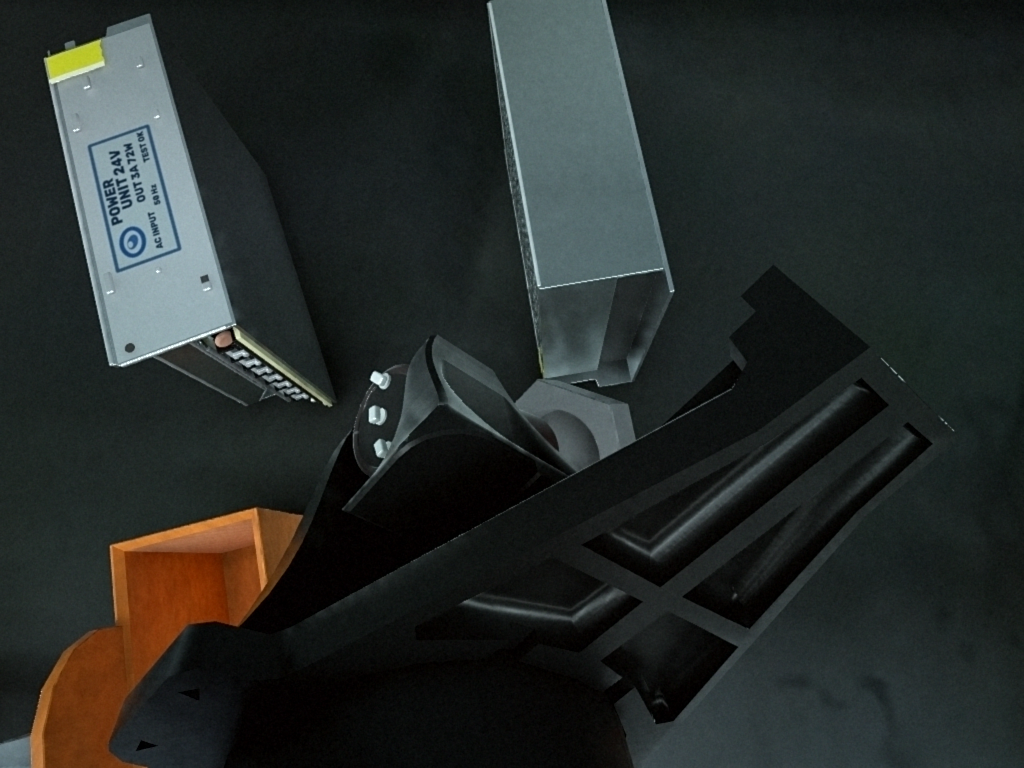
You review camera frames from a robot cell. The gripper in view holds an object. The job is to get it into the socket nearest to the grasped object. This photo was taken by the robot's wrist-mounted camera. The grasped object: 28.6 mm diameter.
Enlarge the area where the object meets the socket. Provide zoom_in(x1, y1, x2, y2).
zoom_in(300, 280, 690, 670)
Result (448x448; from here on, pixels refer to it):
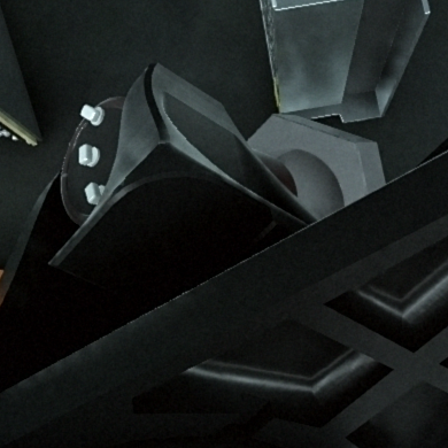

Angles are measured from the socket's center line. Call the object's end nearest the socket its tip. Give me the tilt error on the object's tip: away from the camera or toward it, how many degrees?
Toward the camera, 11.6°

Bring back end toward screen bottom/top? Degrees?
Toward screen bottom, 18.4°

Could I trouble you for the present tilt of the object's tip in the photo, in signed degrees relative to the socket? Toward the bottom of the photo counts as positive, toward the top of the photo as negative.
+18.4°

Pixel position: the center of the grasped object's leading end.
(256, 210)

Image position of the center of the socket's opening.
(289, 206)

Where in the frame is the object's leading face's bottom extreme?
(253, 266)

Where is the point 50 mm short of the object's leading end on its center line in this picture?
(99, 159)

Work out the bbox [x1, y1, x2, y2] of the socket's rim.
[239, 148, 344, 264]

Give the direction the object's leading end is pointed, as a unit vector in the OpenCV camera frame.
[0.67, 0.30, 0.68]

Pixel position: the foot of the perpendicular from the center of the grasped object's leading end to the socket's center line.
(244, 214)

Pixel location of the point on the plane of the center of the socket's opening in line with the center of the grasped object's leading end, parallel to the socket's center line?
(300, 203)
